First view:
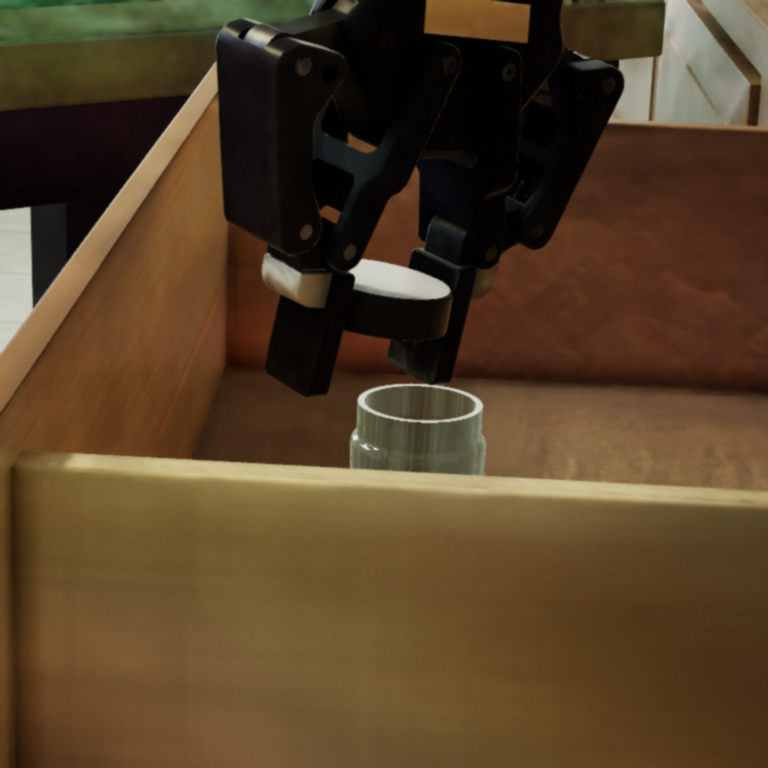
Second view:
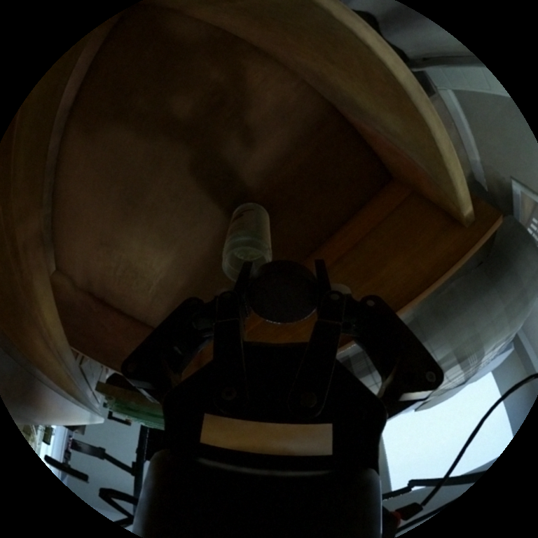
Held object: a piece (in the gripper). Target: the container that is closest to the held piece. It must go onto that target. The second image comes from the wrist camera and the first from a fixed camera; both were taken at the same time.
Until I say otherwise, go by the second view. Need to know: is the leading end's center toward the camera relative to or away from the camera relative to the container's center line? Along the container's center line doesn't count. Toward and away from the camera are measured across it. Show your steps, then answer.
The second view: leading end at (283, 288), container at (246, 267)
The first view: leading end at (372, 317), container at (420, 402)
Let g be the gap along the axis, d the offset away from the second view's camera, and s the offset to the right in the second view
s ≈ 25.9 mm
In the second view it looks 11.9 mm out along the axis: 0.63 g + 0.77 d - 0.1 s = 11.9
In the first view it looks 24.1 mm out along the axis: 0.95 g + 0.24 d - 0.19 s = 24.1
Solving: g = 32.5 mm, d = -7.8 mm
Answer: toward
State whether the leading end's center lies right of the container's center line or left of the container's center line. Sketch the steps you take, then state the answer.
Leading end at (283, 288), container at (246, 267)
Gap along the axis ≈ 32.7 mm
Pushed straight on, it lands at (279, 257)
Its miss has a component of 33.4 px right
Scale that way ≈ 1.29 px/mm
Offset = 33.4 / 1.29 = 25.9 mm
Answer: right
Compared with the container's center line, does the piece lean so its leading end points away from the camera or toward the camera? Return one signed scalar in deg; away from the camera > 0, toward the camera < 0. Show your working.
Leading end at (283, 288)
10 mm back along its center line: (282, 298)
If it were straight, that would be at (284, 299)
The difference has a component of 0.8 px toward the camera
At about 1.09 px/mm, that's 0.8 / 1.09 = 0.7 mm
Its tail end leans asin(0.7 / 10) = 4° that way, so its leading end points away from the camera
Answer: +4
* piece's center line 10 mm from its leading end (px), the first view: (378, 284)
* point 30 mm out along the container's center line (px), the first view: (424, 308)
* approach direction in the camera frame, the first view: [-0.04, 0.95, 0.30]
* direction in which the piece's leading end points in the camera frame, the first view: [-0.18, 0.94, 0.27]
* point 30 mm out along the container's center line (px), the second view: (244, 294)
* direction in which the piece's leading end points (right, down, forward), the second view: [0.09, -0.58, 0.81]
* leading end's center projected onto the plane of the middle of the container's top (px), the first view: (368, 423)
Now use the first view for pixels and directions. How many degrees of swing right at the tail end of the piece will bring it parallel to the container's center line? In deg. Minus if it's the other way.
-9
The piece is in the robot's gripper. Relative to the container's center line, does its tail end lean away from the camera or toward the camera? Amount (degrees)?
away, 1°
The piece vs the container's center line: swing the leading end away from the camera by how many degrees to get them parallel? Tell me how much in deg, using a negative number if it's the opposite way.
+1
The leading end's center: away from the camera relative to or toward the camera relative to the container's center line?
toward
